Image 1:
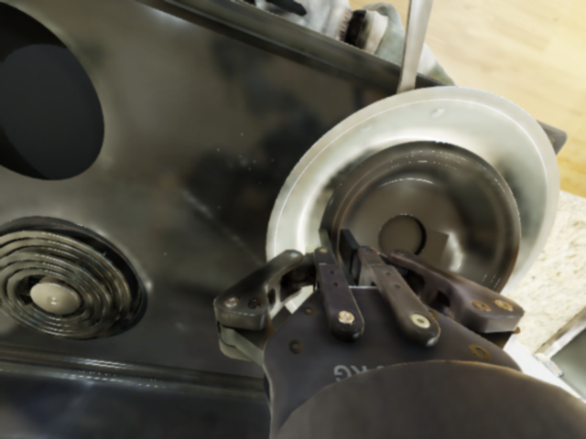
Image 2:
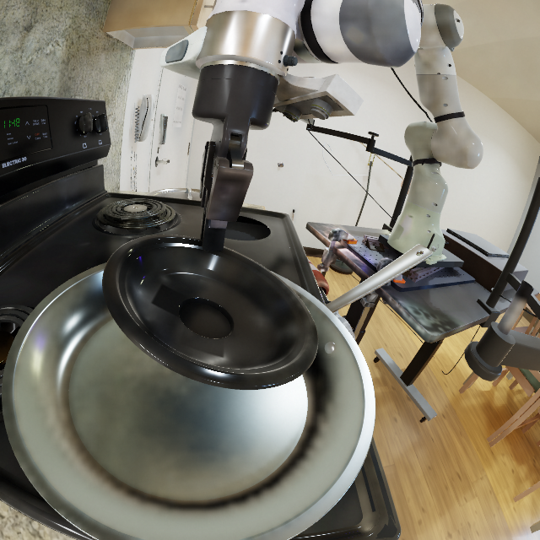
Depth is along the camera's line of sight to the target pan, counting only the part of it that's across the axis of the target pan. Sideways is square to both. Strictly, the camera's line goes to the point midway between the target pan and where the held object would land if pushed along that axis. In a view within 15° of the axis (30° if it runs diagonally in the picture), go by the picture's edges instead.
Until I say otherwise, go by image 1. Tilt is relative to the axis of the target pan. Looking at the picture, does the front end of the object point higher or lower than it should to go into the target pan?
lower
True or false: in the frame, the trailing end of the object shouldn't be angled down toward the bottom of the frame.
False
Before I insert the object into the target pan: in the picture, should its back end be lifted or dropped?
Dropped
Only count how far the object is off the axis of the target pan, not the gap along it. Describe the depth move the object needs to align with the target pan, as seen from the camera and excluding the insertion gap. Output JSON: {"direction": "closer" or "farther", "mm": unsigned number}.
{"direction": "farther", "mm": 24.1}
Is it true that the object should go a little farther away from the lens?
Yes
